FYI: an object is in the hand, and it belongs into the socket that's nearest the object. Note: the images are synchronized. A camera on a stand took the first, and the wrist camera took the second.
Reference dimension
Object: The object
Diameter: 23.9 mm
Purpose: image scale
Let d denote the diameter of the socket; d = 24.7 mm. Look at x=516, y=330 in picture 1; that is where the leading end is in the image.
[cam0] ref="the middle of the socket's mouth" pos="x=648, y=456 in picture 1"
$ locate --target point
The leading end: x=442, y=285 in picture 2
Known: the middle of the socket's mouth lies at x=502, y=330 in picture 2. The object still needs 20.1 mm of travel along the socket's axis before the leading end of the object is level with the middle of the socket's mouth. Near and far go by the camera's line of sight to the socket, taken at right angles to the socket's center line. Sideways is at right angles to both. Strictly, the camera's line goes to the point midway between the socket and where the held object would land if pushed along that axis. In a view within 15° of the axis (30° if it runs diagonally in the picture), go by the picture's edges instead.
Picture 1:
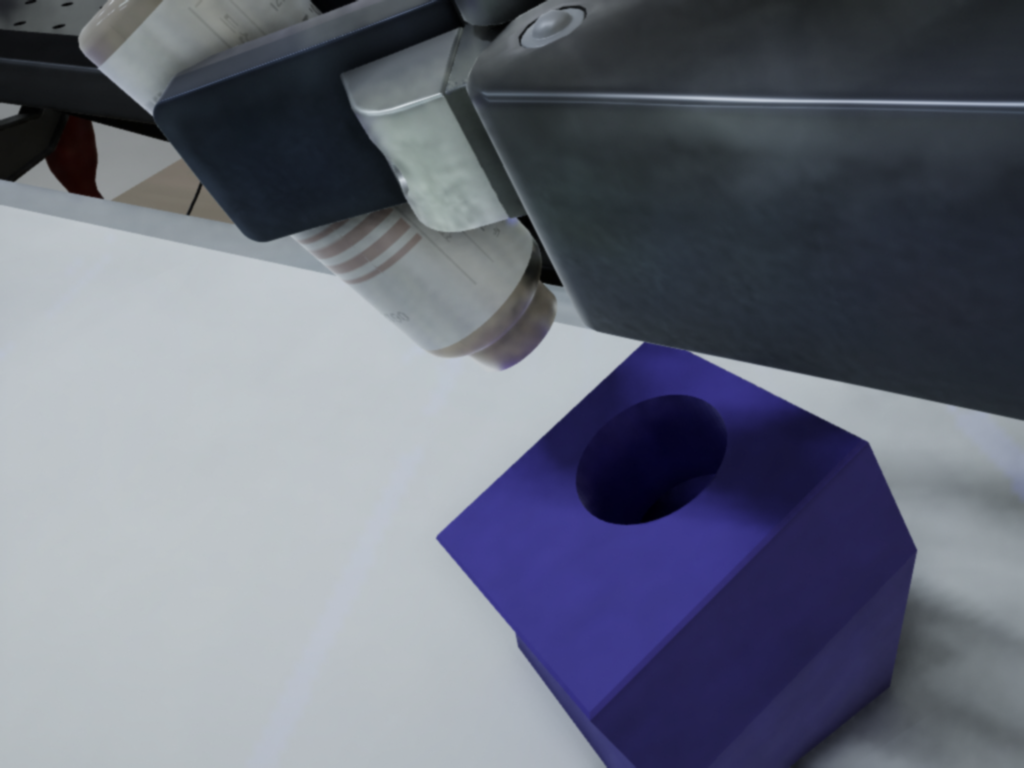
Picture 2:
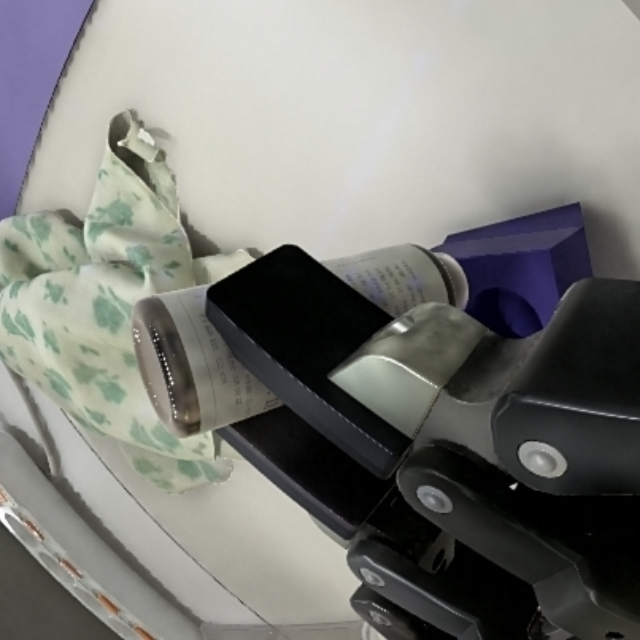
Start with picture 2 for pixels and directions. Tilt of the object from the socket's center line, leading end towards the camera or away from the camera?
towards
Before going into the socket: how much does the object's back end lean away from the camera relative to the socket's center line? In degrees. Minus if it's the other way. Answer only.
+6
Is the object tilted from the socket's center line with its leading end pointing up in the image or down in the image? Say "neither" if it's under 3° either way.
down
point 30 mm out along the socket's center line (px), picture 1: x=555, y=317
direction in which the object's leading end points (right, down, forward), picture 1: [0.64, 0.58, 0.51]
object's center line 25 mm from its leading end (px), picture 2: x=359, y=311
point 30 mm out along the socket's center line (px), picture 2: x=442, y=378
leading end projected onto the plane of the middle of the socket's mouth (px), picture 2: x=484, y=262
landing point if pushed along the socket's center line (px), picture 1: x=575, y=413
